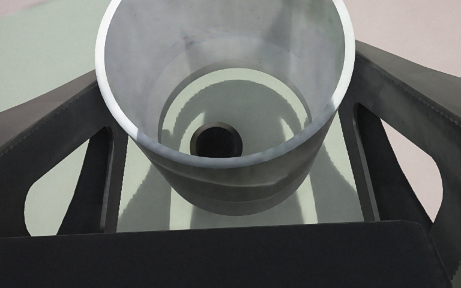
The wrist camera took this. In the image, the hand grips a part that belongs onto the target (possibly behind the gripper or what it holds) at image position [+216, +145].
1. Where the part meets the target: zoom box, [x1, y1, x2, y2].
[90, 18, 360, 288]
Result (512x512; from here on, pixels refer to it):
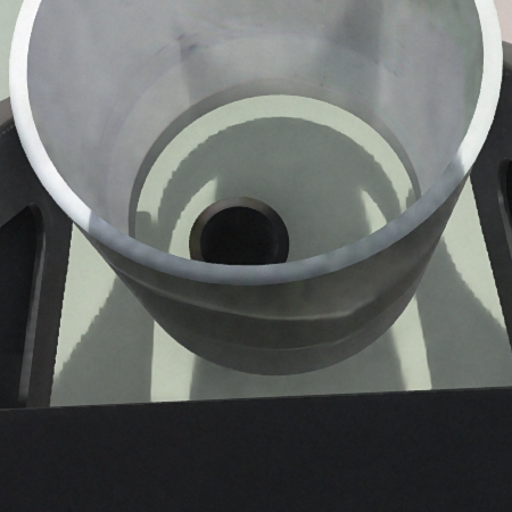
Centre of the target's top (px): (239, 242)
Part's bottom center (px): (275, 222)
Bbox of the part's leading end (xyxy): [124, 85, 430, 375]
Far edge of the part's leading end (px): (288, 85)
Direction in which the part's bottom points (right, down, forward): [0.06, 0.31, 0.95]
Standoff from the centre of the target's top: 3.4 mm
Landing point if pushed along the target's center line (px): (274, 229)
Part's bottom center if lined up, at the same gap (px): (239, 235)
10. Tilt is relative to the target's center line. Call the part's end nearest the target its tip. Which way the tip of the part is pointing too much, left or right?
It points too much to the right.
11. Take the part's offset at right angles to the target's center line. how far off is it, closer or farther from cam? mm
farther, 3.1 mm
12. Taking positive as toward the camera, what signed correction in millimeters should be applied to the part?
+3.1 mm
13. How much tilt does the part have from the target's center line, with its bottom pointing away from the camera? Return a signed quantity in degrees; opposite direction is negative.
2
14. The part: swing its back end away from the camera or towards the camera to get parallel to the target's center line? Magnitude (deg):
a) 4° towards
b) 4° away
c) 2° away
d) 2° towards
c
